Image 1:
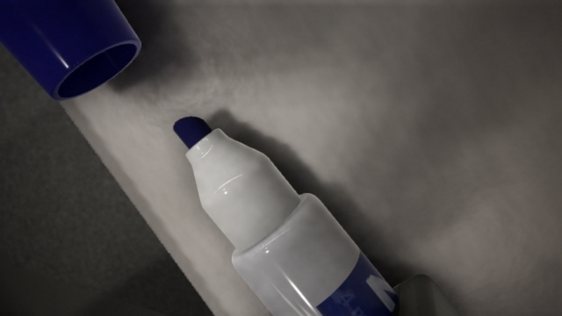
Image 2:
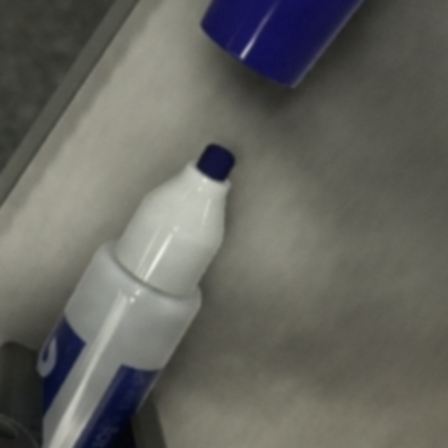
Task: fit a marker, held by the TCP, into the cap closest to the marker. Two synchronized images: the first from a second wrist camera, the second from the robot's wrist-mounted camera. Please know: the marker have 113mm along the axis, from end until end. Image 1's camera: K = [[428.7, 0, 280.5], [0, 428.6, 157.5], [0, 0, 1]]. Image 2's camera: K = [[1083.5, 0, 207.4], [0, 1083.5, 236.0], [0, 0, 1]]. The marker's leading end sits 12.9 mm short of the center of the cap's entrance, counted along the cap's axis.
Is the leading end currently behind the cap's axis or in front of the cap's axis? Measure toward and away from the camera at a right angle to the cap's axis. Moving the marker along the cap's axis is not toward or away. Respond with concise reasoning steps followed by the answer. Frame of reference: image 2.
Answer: Image 2: leading end at (225, 146), cap at (247, 54)
Image 1: leading end at (179, 119), cap at (98, 71)
Let g be the gap along the axis, d the offset away from image 2's camera, and s the offset to the right in image 2
s ≈ 4.4 mm
In image 2 it looks 12.3 mm out along the axis: 0.99 g - 0.16 d = 12.3
In image 1 it looks 5.2 mm across the axis (right is positive): 0.64 d + 0.77 s = 5.2
Solving: g = 12.9 mm, d = 2.8 mm
=> Behind
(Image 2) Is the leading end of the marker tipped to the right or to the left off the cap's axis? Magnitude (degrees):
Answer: Left, 3°
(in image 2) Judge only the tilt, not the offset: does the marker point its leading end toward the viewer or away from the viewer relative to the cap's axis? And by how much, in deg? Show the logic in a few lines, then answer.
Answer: Leading end at (225, 146)
50 mm back along its center line: (66, 419)
If it were straight, that would be at (52, 407)
The difference has a component of 3.1 px toward the viewer
At about 3.34 px/mm, that's 3.1 / 3.34 = 0.9 mm
Its back end leans asin(0.9 / 50) = 1° that way, so its leading end points away from the viewer
=> Away, 1°
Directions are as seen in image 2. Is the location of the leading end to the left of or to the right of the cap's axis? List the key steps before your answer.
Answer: Leading end at (225, 146), cap at (247, 54)
Gap along the axis ≈ 12.9 mm
Pushed straight in, it lands at (276, 70)
Its miss has a component of 32.5 px to the right
Scale that way ≈ 7.37 px/mm
Offset = 32.5 / 7.37 = 4.4 mm
=> Right
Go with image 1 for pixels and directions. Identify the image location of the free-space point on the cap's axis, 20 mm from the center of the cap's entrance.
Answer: (180, 176)
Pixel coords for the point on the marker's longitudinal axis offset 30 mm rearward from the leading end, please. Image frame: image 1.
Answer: (300, 266)
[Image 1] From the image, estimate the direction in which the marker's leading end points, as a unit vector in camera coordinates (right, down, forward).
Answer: [-0.63, -0.78, -0.06]
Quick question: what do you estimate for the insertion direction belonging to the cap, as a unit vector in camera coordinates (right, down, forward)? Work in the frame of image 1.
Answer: [-0.59, -0.80, -0.10]
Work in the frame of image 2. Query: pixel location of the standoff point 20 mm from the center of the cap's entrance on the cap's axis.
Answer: (169, 174)
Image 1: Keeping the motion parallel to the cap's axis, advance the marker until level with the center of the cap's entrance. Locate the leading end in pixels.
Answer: (127, 51)
